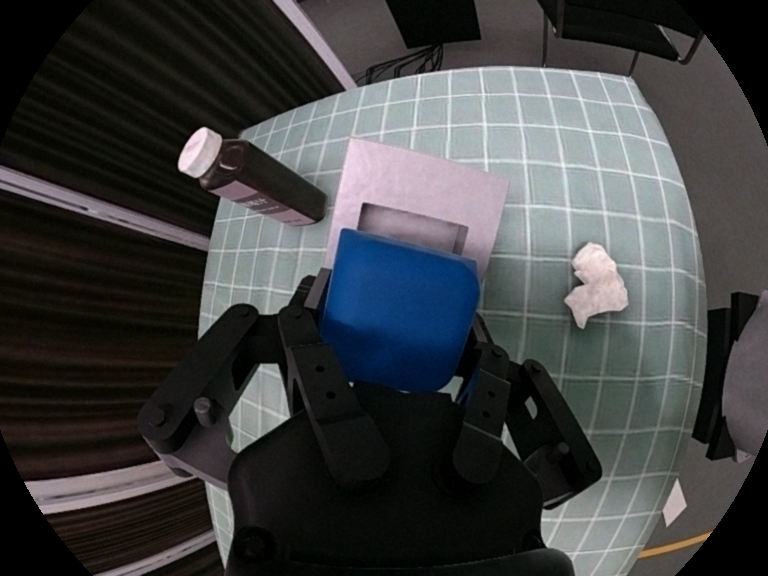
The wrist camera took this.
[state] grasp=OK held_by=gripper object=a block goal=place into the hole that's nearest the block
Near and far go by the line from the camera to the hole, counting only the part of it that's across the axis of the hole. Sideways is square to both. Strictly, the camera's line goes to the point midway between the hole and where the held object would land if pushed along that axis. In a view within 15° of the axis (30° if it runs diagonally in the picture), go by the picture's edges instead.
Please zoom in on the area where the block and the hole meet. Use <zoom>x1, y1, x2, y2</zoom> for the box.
<zoom>250, 140, 520, 410</zoom>
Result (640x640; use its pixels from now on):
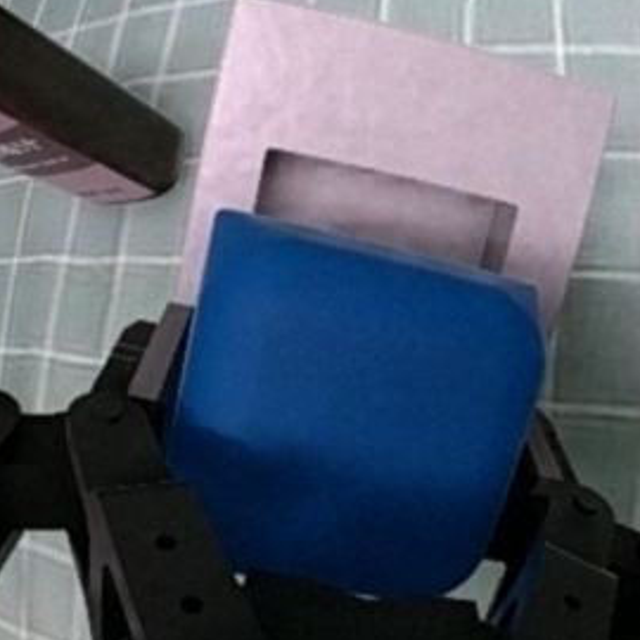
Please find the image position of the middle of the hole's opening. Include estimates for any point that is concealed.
(368, 301)
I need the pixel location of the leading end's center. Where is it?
(329, 366)
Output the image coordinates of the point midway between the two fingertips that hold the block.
(337, 380)
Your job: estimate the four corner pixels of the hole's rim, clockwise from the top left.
(266, 146), (519, 205), (452, 434), (218, 397)
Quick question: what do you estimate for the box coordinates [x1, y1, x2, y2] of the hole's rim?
[218, 146, 519, 434]
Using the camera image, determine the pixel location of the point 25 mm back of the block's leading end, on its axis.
(339, 394)
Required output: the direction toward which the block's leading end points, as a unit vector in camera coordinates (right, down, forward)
[-0.07, -0.20, 0.98]
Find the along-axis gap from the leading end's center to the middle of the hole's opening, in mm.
18.7
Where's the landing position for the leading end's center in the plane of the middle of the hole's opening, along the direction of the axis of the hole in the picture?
(322, 341)
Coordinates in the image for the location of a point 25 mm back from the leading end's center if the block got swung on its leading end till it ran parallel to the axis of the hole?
(341, 410)
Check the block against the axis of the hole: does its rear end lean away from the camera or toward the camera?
toward
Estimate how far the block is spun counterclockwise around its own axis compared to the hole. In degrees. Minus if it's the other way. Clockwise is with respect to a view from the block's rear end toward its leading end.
-2
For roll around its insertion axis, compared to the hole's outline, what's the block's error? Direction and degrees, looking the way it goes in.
Clockwise 2°
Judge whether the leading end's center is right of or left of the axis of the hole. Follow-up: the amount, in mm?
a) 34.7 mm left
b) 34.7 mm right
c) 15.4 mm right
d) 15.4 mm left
d
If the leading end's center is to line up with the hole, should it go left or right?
right
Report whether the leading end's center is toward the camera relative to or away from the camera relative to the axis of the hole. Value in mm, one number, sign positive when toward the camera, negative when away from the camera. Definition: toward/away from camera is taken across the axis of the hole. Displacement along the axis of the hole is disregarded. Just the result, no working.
-5.5
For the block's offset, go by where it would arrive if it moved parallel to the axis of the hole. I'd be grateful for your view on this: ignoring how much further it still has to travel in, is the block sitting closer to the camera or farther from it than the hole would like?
farther
